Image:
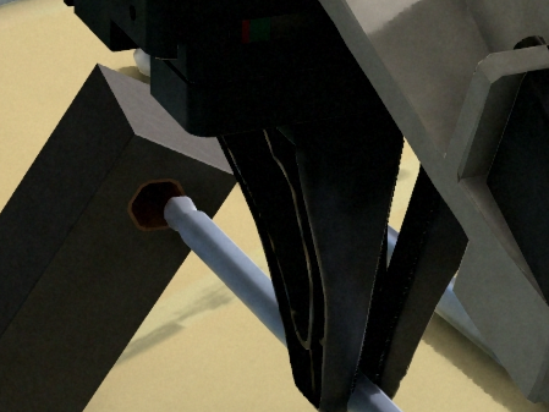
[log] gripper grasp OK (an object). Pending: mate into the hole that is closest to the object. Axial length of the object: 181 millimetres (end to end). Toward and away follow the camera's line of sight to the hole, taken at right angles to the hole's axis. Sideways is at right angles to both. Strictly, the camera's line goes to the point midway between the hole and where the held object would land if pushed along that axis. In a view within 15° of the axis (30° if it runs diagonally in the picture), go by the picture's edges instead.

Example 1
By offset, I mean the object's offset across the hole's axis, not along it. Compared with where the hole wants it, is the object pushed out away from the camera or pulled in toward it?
Pulled in

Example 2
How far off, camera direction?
2.4 mm too close to the camera.

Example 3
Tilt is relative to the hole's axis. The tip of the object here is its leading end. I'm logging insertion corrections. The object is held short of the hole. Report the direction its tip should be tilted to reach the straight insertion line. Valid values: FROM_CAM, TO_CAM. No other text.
TO_CAM

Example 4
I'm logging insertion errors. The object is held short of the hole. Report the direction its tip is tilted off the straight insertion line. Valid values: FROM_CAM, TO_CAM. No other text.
FROM_CAM

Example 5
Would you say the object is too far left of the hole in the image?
No

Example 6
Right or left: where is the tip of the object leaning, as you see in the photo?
left
